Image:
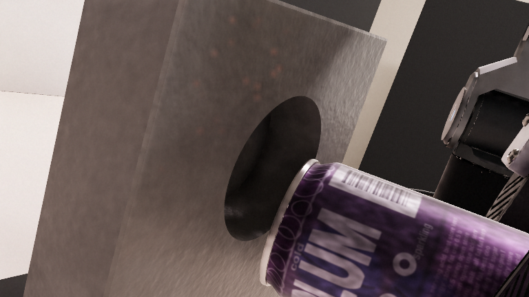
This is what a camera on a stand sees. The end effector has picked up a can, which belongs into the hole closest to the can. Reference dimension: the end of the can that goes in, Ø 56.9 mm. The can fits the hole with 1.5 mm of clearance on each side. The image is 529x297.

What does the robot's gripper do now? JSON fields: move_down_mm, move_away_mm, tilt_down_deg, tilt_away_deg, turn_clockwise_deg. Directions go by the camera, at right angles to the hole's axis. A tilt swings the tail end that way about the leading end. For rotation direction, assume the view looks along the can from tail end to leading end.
{"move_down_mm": -15.0, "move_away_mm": -14.1, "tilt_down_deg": 6, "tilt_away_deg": -12, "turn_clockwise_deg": 0}
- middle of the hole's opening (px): (277, 170)
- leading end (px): (287, 220)
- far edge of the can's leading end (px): (297, 224)
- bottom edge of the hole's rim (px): (239, 240)
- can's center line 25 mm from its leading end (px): (346, 245)
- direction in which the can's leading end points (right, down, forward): [-0.89, -0.34, 0.29]
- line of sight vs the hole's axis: 63.6 degrees
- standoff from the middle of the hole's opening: 7.3 mm
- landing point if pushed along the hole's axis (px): (272, 211)
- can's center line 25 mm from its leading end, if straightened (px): (341, 250)
